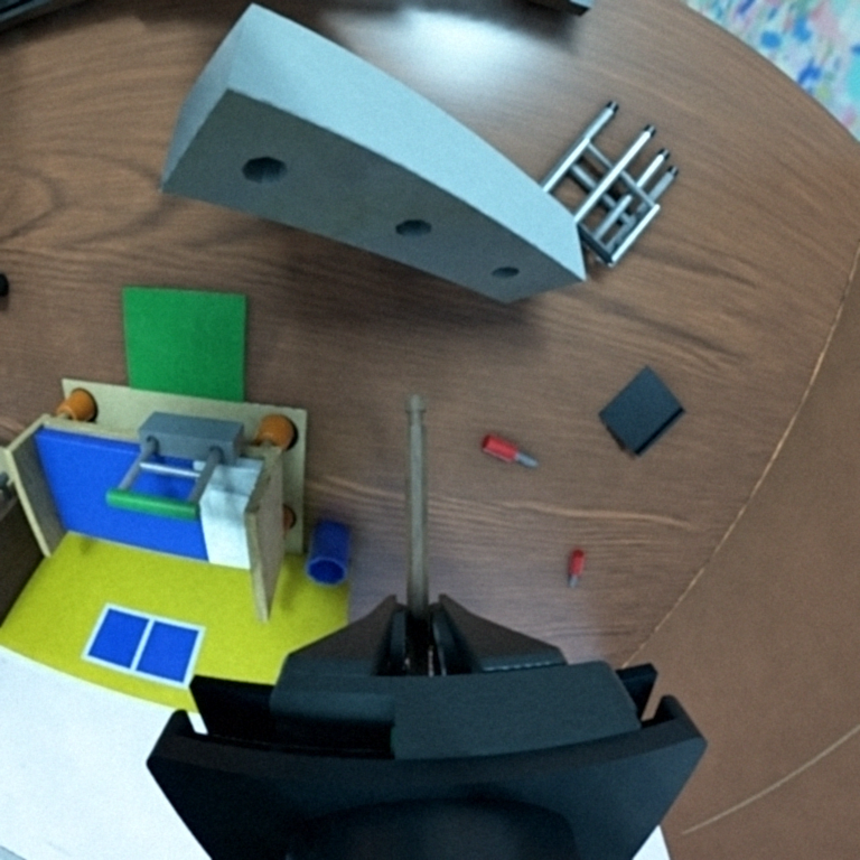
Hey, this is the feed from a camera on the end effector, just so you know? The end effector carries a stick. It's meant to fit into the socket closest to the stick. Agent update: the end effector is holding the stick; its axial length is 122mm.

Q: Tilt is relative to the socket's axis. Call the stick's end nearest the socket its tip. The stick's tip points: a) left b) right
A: b
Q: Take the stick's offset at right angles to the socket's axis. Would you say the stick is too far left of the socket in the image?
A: Yes
